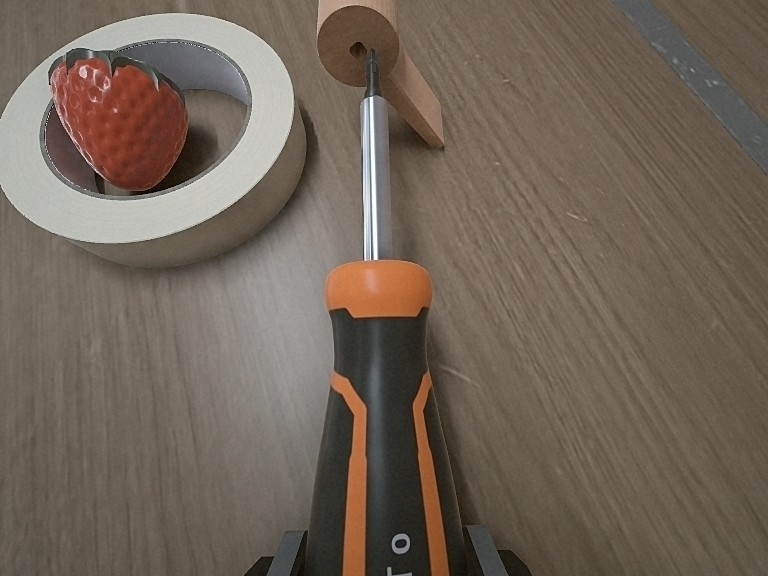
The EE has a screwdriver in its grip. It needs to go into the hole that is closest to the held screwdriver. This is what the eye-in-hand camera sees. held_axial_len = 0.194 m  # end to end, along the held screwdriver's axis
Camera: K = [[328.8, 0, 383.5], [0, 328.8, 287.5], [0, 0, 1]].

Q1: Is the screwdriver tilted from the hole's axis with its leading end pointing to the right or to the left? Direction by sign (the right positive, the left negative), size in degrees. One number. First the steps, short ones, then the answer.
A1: Leading end at (372, 49)
50 mm back along its center line: (376, 199)
If it were straight, that would be at (374, 183)
The difference has a component of 2.2 px to the right
At about 3.56 px/mm, that's 2.2 / 3.56 = 0.6 mm
Its rear end leans asin(0.6 / 50) = 1° that way, so its leading end points to the left
Answer: -1

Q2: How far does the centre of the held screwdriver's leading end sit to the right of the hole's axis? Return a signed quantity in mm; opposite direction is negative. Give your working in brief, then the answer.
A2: Leading end at (372, 49), hole at (358, 50)
Gap along the axis ≈ 6.0 mm
Pushed straight in, it lands at (372, 36)
Its miss has a component of 14.0 px to the right
Scale that way ≈ 3.05 px/mm
Offset = 14.0 / 3.05 = 4.6 mm
Answer: 4.6

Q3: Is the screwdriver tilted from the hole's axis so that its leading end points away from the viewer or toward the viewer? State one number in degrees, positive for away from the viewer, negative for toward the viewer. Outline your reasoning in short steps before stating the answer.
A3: If it were straight, the screwdriver would be seen about 36° from end-on
It's seen about 45° from end-on
Its rear end leans 45 - 36 = 9° away from the viewer, so its leading end points toward the viewer
Answer: -9

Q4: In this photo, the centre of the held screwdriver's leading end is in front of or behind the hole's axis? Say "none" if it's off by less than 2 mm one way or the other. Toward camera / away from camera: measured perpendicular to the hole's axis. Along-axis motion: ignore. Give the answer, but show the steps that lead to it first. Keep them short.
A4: Leading end at (372, 49), hole at (358, 50)
Gap along the axis ≈ 6.0 mm
Pushed straight in, it lands at (372, 36)
Its miss has a component of 14.9 px toward the viewer
Scale that way ≈ 3.11 px/mm
Offset = 14.9 / 3.11 = 4.8 mm
Answer: In front

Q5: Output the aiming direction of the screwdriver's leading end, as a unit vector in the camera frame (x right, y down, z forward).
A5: [-0.03, -0.99, 0.15]
